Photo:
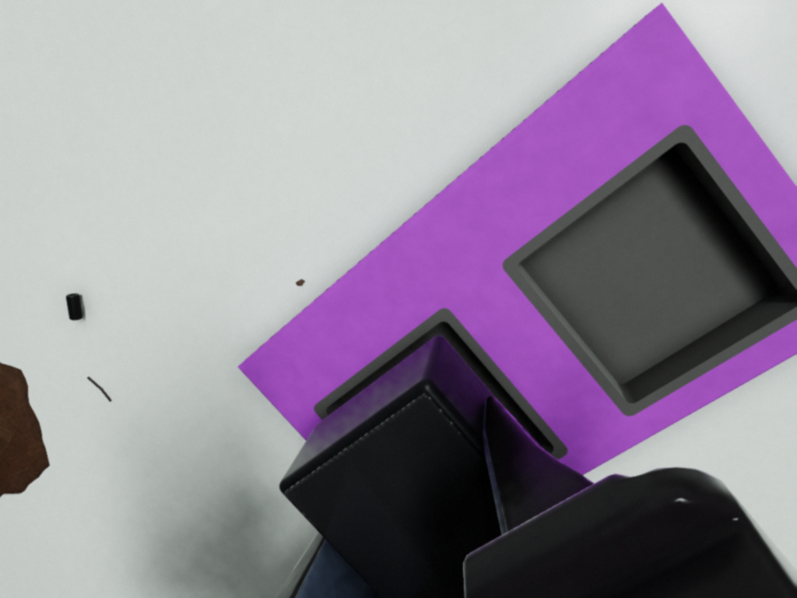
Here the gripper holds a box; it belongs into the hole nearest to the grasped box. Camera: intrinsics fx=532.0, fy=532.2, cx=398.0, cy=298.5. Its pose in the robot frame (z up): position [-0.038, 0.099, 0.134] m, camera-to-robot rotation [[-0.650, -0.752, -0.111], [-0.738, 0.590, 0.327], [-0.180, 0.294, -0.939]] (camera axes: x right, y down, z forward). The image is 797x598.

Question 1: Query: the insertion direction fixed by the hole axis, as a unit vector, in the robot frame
[0.00, 0.00, -1.00]
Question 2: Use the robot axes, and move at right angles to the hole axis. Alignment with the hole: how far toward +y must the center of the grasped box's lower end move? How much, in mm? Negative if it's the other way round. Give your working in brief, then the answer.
Move to the right ≈ 0.2 mm, along [-0.78, -0.63, 0.00]
Move away from the viewer ≈ 3.5 mm, along [-0.63, 0.78, 0.00]
y: 0.2 × -0.63 + 3.5 × 0.78 = 2.6 mm
Answer: 2.6
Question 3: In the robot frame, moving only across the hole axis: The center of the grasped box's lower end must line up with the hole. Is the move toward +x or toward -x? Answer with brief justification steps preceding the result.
Move to the right ≈ 0.2 mm, along [-0.78, -0.63, 0.00]
Move away from the viewer ≈ 3.5 mm, along [-0.63, 0.78, 0.00]
x: 0.2 × -0.78 + 3.5 × -0.63 = -2.4 mm
Answer: -x
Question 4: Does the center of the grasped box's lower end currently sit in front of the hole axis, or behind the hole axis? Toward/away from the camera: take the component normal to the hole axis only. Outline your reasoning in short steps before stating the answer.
Leading end at (432, 445), hole at (436, 429)
Gap along the axis ≈ 14.4 mm
Pushed straight in, it lands at (437, 419)
Its miss has a component of 9.9 px toward the viewer
Scale that way ≈ 2.84 px/mm
Offset = 9.9 / 2.84 = 3.5 mm
Answer: In front
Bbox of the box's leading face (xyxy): [314, 330, 557, 545]
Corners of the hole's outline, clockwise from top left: (323, 410), (444, 318), (556, 449), (429, 525)
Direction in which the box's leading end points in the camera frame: [0.17, -0.29, 0.94]
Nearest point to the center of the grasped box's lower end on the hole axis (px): (430, 455)
